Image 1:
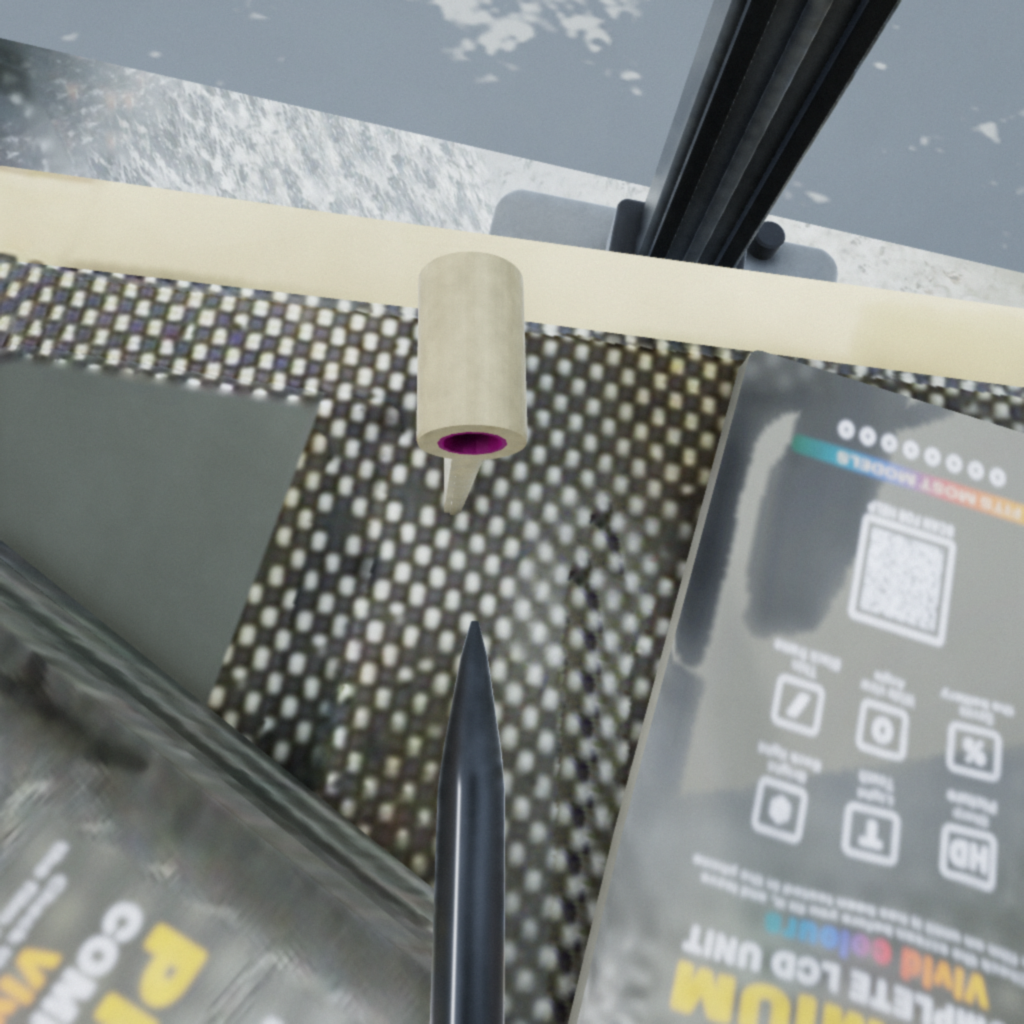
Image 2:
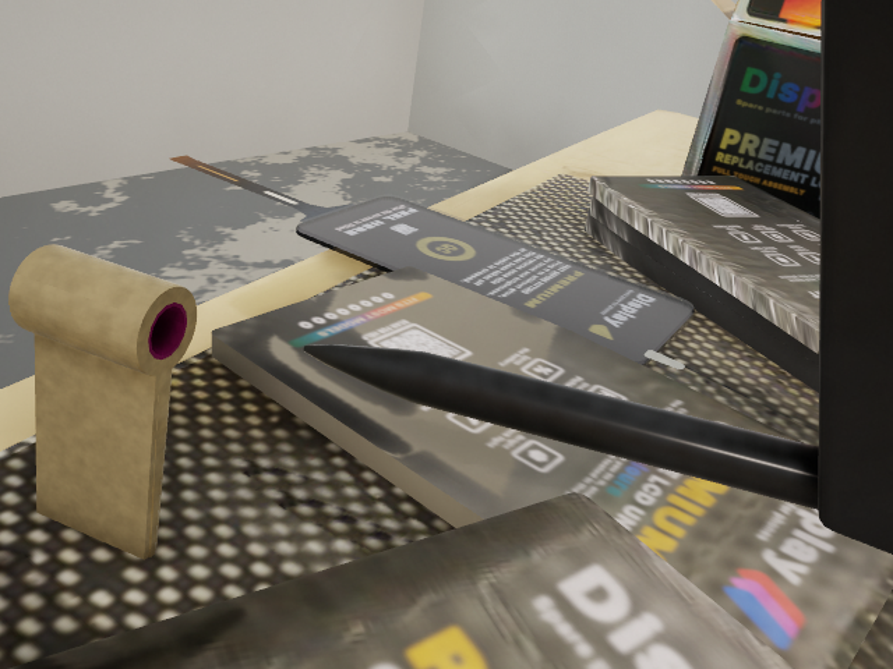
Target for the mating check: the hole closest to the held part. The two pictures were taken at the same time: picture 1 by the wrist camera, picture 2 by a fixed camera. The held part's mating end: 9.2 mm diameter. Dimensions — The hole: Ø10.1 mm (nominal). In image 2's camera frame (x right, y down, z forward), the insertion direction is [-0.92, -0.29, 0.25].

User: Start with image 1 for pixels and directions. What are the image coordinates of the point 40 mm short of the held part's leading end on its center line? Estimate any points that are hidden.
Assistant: [468, 934]
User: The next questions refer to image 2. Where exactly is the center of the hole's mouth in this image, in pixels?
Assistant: [168, 331]
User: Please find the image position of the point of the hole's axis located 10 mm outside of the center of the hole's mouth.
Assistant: [212, 346]
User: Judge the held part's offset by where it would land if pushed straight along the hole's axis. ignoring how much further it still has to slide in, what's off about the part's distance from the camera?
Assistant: it's too close
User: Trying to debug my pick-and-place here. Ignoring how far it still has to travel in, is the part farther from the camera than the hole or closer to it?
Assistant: Closer
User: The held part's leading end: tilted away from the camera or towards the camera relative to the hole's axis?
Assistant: Away
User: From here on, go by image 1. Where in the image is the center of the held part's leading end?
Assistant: [474, 621]
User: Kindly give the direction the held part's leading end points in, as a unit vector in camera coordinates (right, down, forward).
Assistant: [0.00, -0.95, 0.32]
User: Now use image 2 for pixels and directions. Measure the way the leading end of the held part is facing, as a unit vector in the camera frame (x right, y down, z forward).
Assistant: [-0.92, -0.21, 0.32]
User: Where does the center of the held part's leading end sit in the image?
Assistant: [305, 348]
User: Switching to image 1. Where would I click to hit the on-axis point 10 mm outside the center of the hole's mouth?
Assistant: [472, 502]
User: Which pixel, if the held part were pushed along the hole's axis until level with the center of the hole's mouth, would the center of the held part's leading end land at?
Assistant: [473, 431]
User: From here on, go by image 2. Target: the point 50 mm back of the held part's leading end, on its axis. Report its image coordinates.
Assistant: [573, 416]
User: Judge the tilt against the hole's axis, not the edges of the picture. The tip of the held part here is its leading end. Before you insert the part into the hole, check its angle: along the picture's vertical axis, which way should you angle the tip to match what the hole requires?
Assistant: Up
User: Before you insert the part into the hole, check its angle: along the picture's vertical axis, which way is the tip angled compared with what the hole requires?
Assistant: Down
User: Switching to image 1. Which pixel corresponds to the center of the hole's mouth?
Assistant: [472, 443]
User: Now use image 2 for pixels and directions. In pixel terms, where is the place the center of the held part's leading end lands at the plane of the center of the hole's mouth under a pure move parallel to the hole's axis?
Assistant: [168, 302]
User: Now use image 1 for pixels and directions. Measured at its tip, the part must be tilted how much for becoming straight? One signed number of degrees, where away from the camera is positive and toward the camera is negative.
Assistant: -6°
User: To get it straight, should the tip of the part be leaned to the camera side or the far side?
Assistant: Lean it 6° to the camera side.
